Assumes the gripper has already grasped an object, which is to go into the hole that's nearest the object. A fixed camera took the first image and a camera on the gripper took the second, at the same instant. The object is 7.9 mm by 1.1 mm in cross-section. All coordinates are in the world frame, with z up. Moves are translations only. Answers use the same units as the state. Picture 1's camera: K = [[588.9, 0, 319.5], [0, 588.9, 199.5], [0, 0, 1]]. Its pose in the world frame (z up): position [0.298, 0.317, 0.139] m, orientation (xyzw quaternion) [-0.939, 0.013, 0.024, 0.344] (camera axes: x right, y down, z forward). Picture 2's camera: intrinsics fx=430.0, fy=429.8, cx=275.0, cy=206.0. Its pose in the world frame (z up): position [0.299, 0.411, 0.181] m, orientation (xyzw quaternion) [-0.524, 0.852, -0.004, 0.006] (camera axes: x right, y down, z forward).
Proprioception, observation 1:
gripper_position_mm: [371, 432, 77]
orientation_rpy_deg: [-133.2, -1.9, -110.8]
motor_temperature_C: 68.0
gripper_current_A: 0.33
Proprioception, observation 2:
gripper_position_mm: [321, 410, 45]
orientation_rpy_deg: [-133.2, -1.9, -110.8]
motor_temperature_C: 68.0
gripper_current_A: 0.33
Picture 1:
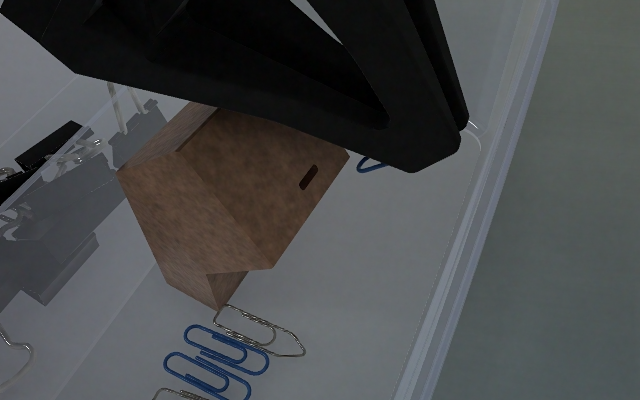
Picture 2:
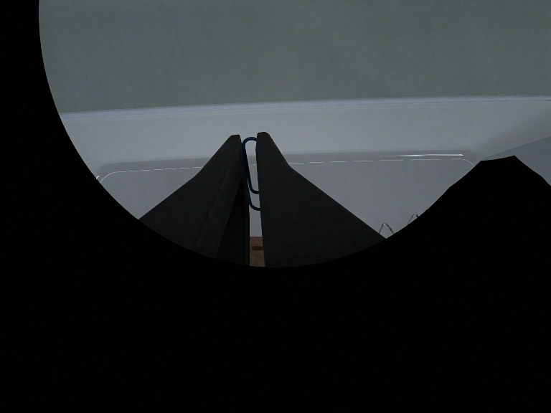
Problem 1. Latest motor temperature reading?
68.0 C

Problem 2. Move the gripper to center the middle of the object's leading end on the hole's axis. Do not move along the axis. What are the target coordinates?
[321, 410, 45]

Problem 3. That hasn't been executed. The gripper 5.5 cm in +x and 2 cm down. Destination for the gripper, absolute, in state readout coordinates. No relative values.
[376, 410, 25]
